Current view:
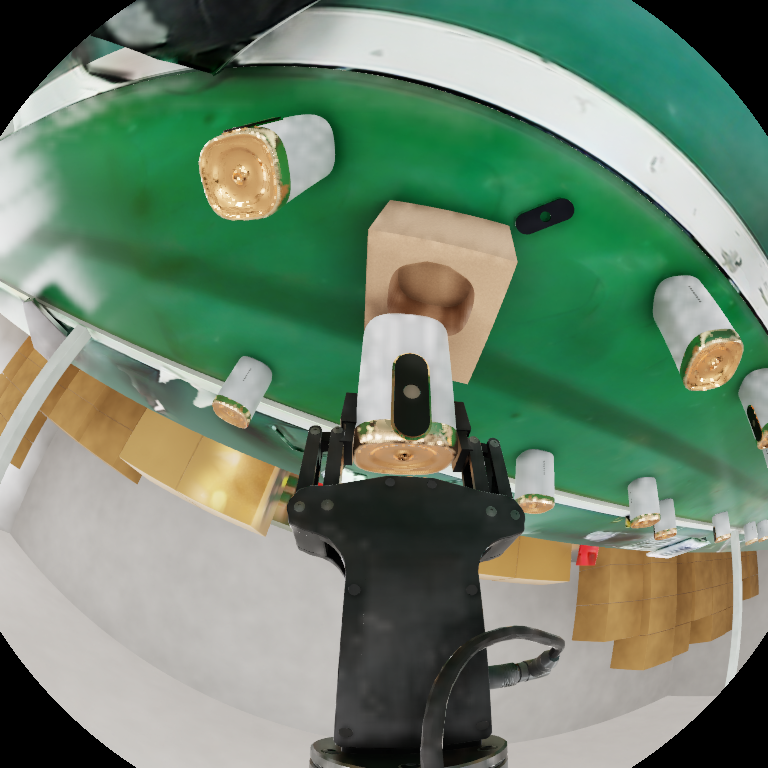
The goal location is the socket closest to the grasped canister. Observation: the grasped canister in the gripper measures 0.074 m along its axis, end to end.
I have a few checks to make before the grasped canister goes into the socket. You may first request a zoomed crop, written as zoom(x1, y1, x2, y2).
zoom(240, 170, 580, 510)
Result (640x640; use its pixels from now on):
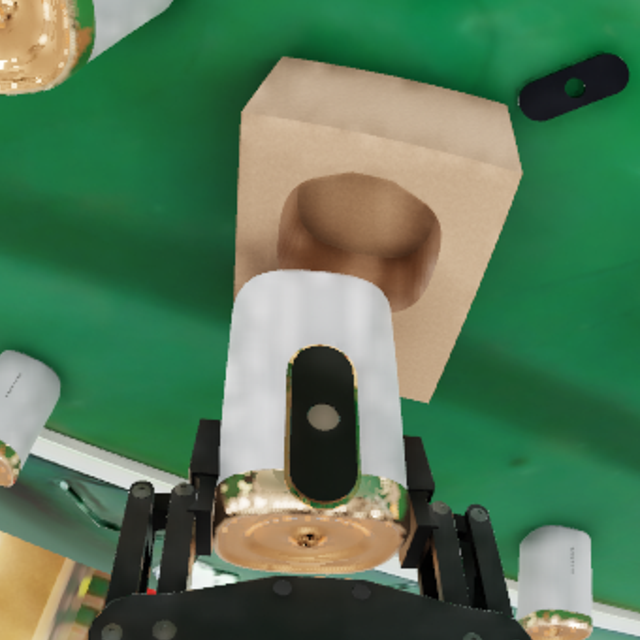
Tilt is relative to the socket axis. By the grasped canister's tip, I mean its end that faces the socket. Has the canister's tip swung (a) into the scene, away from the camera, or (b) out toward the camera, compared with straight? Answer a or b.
b
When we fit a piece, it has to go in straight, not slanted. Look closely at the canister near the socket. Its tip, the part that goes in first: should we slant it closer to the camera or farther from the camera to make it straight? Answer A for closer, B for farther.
B
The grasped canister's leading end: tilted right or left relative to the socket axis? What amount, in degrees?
12 degrees left
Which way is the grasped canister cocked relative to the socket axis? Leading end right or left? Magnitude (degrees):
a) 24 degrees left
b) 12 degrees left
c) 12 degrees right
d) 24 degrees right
b
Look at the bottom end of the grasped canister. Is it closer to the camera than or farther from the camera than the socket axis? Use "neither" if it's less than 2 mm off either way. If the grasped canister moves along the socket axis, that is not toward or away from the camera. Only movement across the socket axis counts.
farther
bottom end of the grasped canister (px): x=309, y=322
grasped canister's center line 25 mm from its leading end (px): x=309, y=387
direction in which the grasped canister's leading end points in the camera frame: [0.04, -0.84, 0.54]
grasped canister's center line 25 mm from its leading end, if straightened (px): x=292, y=380
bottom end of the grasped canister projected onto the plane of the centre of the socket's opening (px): x=320, y=283
